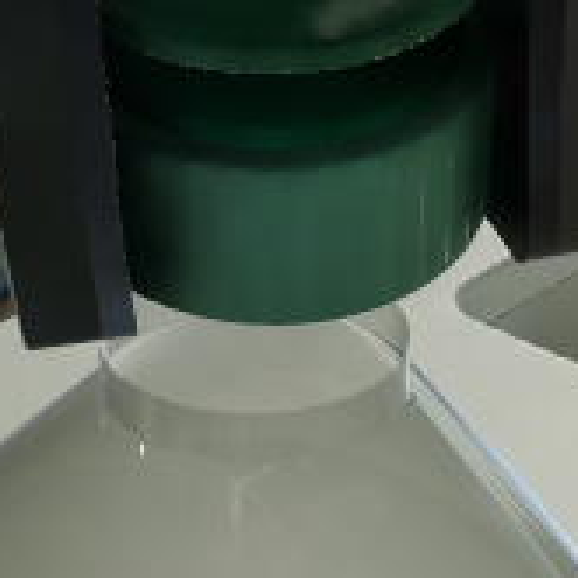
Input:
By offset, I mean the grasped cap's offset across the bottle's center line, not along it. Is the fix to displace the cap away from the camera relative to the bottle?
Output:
Yes

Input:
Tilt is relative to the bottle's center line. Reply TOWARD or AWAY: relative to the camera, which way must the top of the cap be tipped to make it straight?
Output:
AWAY

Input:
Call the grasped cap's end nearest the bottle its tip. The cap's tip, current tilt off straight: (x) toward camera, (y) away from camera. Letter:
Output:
y

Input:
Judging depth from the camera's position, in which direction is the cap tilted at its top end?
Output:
Toward the camera's position

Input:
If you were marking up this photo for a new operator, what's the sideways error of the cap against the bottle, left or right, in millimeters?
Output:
Right, 2 mm

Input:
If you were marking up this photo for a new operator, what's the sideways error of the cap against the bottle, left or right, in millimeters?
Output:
Right, 2 mm
